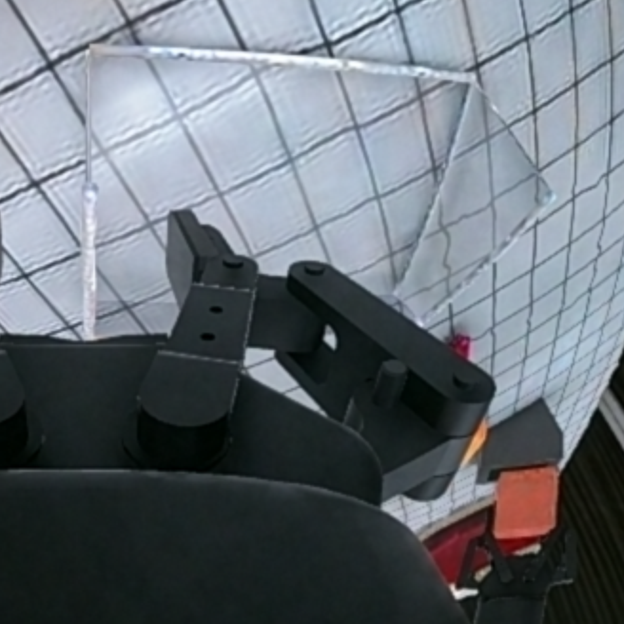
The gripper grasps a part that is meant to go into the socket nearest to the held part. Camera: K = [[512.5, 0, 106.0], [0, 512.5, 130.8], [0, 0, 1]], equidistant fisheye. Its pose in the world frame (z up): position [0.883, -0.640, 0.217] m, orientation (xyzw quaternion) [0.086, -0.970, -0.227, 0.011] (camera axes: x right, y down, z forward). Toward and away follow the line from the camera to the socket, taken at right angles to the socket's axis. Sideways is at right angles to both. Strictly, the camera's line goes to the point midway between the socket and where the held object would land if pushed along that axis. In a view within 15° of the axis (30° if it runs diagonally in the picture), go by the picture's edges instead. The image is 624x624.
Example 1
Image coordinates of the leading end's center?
(526, 475)

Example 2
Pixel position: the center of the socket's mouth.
(516, 473)

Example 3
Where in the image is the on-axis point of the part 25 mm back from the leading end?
(525, 496)

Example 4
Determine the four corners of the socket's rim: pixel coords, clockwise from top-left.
(490, 468), (549, 463), (539, 476), (486, 481)

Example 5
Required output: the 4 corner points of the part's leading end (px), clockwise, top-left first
(500, 471), (558, 465), (549, 478), (496, 484)

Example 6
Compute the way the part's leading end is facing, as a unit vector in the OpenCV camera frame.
[0.36, -0.65, 0.67]

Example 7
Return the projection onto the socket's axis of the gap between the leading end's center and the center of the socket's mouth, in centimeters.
0.54

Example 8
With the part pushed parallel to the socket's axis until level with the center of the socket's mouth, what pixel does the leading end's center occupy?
(526, 471)

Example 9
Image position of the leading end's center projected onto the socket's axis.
(516, 477)

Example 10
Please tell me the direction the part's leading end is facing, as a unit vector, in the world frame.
[-0.29, -0.35, -0.89]

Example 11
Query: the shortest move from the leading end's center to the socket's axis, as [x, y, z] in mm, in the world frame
[4.9, 10.8, -5.8]

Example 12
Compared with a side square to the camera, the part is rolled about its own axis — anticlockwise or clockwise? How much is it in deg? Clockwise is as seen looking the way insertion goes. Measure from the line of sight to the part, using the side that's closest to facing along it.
6.4° clockwise

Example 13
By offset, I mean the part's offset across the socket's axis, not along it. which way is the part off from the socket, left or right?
right

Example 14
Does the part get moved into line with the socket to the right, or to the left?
left
